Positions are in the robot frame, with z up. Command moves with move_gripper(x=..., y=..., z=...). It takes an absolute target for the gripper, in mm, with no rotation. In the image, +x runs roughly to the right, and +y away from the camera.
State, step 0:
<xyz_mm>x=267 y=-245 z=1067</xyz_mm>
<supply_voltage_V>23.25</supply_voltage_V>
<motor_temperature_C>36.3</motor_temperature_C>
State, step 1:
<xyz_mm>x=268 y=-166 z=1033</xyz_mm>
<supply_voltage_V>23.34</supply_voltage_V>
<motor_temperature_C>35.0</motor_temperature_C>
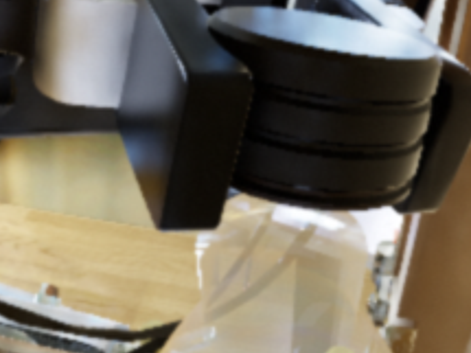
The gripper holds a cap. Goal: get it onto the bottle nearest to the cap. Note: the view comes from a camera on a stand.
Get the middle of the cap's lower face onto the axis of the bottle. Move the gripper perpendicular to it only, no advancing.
move_gripper(x=266, y=-167, z=1033)

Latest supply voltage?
23.34 V

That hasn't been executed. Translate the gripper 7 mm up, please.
move_gripper(x=268, y=-166, z=1040)
